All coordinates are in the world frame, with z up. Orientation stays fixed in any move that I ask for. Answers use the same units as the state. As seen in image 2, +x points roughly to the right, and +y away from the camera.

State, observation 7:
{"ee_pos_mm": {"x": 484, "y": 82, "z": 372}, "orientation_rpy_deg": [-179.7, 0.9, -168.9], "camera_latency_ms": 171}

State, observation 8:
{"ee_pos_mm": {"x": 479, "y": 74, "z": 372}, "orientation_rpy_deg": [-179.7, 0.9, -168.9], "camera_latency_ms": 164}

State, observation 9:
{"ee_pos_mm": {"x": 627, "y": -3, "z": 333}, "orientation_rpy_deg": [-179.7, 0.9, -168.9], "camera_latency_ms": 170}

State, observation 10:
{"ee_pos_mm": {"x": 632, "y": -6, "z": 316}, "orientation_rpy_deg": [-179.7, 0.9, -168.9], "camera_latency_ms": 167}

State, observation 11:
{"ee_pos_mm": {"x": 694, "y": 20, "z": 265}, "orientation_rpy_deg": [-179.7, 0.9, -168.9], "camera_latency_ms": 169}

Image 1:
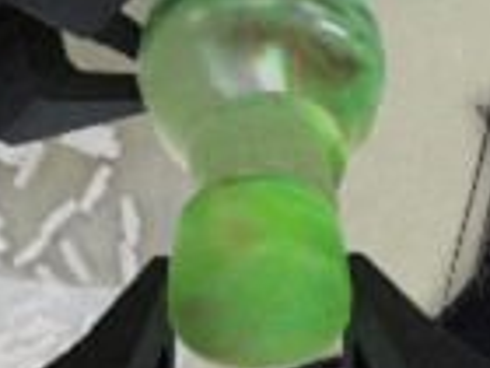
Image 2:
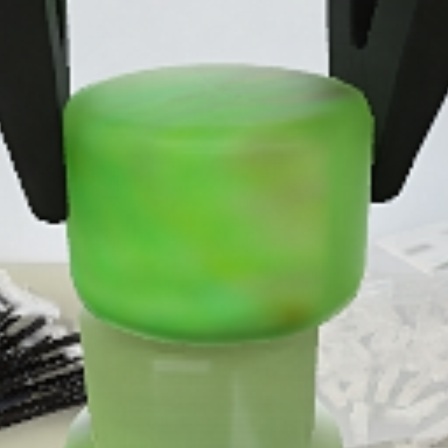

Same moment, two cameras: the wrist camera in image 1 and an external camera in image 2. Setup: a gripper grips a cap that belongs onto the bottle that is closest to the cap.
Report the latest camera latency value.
169 ms
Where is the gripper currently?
{"x": 694, "y": 20, "z": 265}
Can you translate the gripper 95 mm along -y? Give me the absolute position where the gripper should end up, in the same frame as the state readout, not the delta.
{"x": 694, "y": -75, "z": 265}
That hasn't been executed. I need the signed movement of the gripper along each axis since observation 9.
{"x": 67, "y": 23, "z": -68}
